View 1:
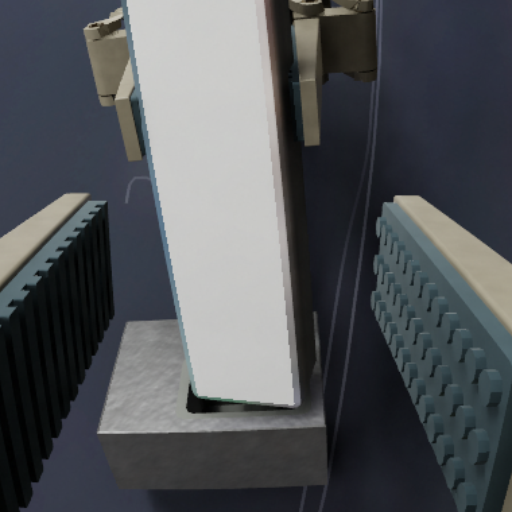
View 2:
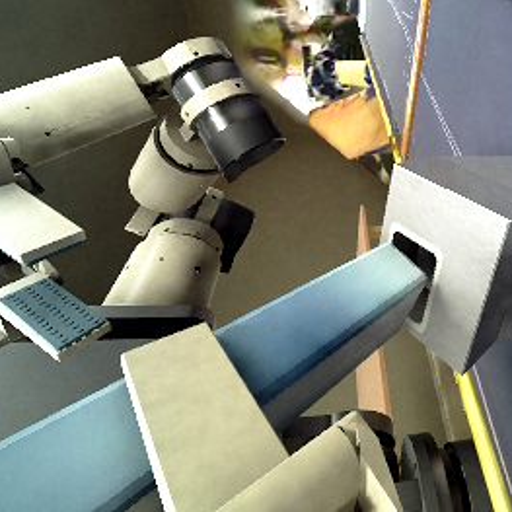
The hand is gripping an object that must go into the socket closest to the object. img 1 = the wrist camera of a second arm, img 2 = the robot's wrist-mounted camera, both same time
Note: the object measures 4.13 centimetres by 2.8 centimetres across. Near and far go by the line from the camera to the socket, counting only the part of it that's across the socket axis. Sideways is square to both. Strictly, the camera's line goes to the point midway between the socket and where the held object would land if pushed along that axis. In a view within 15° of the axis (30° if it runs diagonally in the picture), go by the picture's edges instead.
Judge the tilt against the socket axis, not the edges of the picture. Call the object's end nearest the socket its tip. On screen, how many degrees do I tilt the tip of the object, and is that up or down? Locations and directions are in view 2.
3°, down

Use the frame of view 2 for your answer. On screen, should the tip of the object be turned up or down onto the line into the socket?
down

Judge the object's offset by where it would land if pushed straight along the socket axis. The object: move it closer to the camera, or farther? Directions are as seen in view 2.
Closer

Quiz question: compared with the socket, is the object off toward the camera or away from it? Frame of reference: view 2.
Away from it

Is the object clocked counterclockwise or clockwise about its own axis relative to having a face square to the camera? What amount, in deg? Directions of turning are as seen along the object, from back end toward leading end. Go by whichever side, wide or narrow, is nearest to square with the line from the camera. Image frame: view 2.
21° counterclockwise

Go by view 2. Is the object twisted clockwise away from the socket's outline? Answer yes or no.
Yes

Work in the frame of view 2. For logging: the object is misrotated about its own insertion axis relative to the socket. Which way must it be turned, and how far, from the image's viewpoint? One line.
counterclockwise 13 degrees

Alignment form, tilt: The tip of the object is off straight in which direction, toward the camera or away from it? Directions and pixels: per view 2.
The tip is off straight by 4° away from the camera.

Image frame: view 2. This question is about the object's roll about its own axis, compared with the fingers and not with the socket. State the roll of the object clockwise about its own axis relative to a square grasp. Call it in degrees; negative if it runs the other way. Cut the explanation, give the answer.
12
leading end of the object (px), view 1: (256, 381)
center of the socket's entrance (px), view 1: (243, 383)
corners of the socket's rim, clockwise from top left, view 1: (192, 360), (298, 355), (300, 409), (185, 413)
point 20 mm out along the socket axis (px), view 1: (238, 344)
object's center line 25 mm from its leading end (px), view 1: (248, 326)
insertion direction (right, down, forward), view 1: [0.09, 0.83, 0.55]
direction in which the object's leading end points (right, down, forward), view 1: [0.10, 0.87, 0.48]
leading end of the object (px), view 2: (395, 285)
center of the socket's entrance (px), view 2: (407, 277)
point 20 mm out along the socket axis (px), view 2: (379, 293)
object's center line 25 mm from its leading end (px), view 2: (362, 308)
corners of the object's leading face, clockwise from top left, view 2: (390, 240), (430, 275), (400, 329), (365, 293)
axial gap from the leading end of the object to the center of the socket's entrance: 4 mm
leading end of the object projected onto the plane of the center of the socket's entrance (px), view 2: (400, 282)
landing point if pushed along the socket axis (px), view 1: (257, 389)
